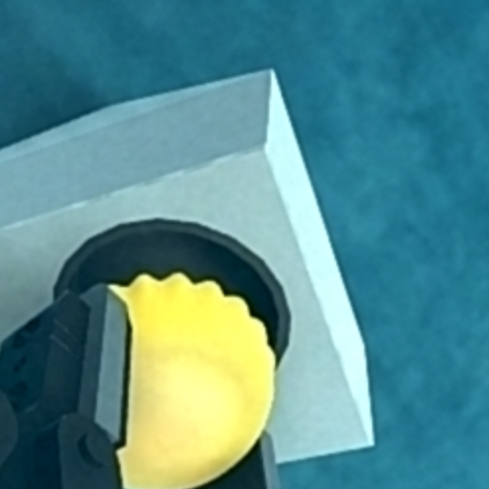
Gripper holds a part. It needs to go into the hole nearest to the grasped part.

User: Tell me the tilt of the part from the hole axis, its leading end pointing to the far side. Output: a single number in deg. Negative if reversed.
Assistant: 10.8
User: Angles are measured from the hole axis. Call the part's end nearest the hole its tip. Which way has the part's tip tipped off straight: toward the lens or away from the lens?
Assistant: Away from the lens, by 10.8°.
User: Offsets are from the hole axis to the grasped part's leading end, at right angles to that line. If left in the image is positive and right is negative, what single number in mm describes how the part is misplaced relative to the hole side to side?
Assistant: +1 mm
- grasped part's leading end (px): (156, 368)
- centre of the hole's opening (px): (170, 323)
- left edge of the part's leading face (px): (46, 360)
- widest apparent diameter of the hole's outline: 217 px
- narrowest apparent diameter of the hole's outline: 168 px
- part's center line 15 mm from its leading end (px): (167, 411)
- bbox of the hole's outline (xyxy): [63, 230, 277, 401]
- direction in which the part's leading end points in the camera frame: [-0.19, -0.53, 0.83]
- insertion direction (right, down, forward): [0.09, -0.64, 0.76]
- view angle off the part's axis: 34.2 degrees
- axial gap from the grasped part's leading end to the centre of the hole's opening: 15 mm
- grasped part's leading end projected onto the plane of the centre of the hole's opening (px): (165, 323)
